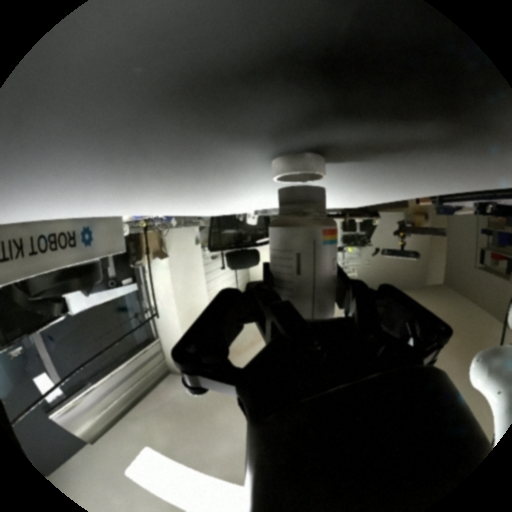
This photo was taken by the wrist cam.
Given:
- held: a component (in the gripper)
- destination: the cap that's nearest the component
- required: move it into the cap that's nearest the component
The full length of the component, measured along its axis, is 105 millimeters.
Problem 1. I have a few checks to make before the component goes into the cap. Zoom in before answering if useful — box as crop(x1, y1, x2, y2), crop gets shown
crop(200, 150, 460, 410)
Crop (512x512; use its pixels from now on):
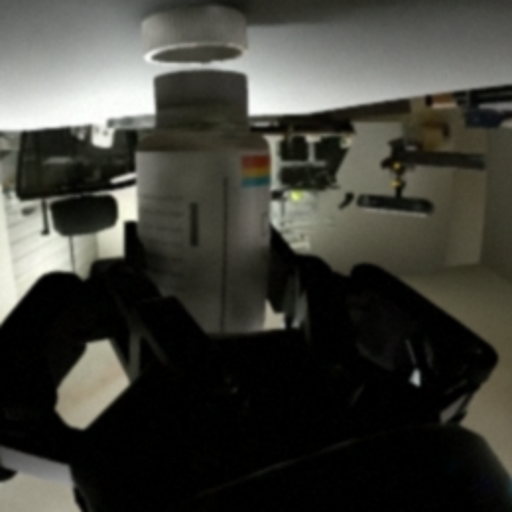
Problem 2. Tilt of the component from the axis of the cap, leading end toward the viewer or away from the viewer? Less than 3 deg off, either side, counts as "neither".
neither
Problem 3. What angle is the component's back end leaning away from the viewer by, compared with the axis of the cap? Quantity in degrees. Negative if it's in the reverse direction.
-1.3
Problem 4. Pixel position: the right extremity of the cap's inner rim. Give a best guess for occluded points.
(242, 53)
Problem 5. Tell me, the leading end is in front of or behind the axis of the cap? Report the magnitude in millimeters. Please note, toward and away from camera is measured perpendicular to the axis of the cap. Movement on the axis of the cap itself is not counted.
Unclear from this view: probably between 14 mm in front and 3 mm behind. I'd look again from closer, or from another side.
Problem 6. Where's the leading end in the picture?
(200, 78)
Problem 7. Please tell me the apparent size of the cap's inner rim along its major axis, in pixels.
92
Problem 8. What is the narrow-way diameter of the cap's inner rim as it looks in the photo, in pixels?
18
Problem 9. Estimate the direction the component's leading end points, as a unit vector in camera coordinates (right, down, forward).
[-0.04, -0.99, -0.14]
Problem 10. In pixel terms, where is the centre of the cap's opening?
(196, 55)
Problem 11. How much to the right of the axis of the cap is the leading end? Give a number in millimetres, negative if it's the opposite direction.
1
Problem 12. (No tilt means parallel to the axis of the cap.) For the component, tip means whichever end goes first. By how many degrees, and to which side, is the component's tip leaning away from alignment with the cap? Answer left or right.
1.6 degrees, right
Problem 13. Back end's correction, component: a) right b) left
a
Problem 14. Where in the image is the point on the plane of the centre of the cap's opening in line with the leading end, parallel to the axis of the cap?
(198, 53)
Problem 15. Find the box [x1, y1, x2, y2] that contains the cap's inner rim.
[150, 45, 242, 63]
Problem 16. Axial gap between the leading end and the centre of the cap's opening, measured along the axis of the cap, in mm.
9 mm
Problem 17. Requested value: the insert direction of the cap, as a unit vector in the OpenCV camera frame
[-0.07, -0.98, -0.16]
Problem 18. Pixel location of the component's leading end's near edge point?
(199, 69)
